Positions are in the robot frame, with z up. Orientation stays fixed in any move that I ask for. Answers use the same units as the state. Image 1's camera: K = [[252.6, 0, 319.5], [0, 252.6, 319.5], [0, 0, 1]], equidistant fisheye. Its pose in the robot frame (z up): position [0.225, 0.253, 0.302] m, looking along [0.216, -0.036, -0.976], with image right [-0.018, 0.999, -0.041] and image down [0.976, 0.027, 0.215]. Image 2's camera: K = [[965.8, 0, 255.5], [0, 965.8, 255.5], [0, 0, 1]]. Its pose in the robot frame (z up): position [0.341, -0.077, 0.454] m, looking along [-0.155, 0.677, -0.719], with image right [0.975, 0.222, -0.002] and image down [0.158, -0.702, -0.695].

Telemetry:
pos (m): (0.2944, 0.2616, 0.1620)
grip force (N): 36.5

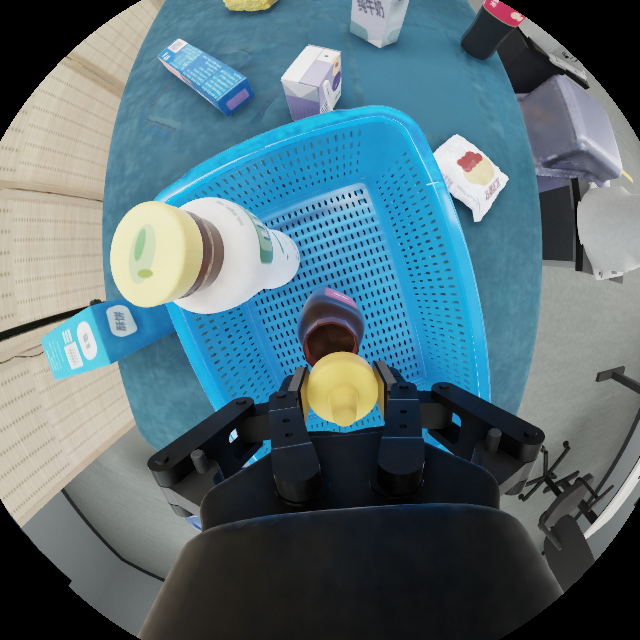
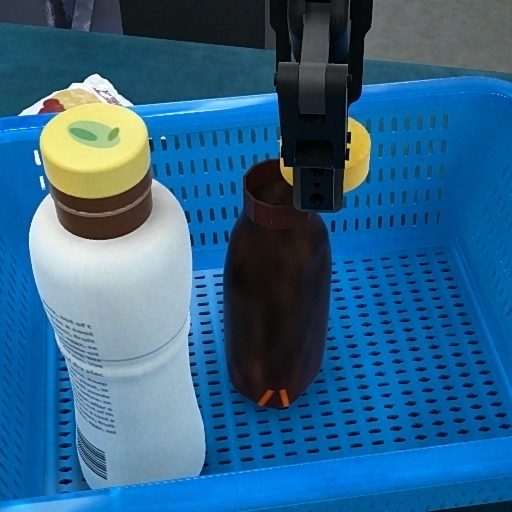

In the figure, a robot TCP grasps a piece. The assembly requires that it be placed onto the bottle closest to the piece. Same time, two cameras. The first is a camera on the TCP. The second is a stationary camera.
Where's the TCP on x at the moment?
0.2944
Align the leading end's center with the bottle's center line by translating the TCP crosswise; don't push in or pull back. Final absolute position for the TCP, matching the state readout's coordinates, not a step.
(0.2750, 0.2542, 0.1620)
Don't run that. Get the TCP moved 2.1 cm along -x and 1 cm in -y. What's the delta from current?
(-0.0210, -0.0100, 0.0000)
